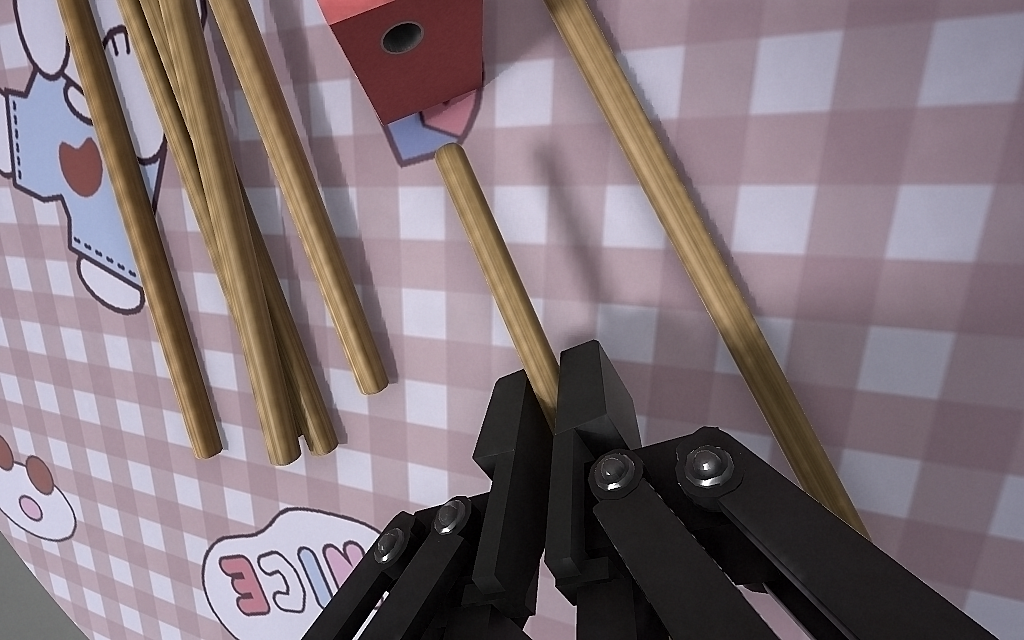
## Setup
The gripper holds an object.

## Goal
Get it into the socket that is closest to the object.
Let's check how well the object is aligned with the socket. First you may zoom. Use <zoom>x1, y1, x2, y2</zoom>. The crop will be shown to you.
<zoom>300, 0, 730, 430</zoom>
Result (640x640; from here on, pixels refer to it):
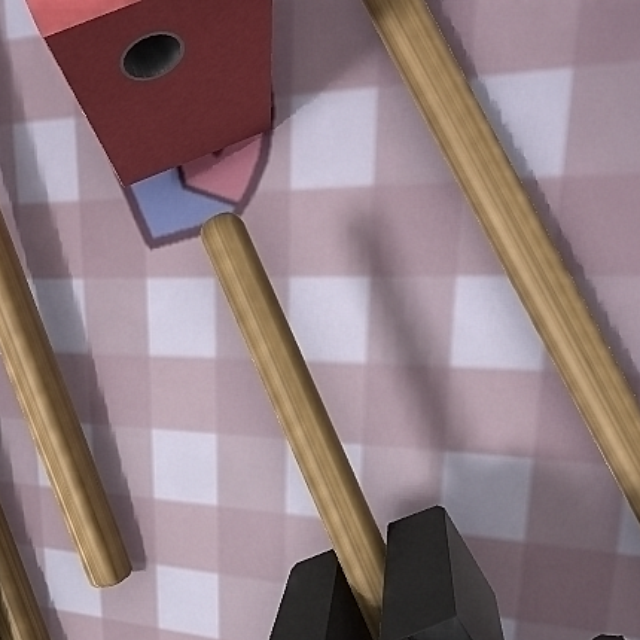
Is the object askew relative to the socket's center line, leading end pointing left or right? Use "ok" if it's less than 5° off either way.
ok
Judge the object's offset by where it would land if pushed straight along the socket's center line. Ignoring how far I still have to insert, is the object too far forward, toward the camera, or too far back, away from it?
It's too far back.
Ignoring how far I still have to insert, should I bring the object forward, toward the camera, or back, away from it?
I should bring it forward.
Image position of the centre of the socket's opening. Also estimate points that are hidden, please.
(152, 57)
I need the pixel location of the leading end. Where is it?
(217, 220)
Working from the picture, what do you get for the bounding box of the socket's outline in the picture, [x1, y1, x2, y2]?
[123, 34, 181, 77]
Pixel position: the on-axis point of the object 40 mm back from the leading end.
(358, 543)
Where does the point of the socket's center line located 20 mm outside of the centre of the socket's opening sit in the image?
(229, 236)
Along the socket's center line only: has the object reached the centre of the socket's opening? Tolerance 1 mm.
no
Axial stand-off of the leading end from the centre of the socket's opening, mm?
16.8 mm
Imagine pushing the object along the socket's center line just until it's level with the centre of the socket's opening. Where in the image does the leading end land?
(156, 76)
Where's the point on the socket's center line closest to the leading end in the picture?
(216, 208)
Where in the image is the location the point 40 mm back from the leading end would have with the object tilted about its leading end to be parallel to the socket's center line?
(356, 545)
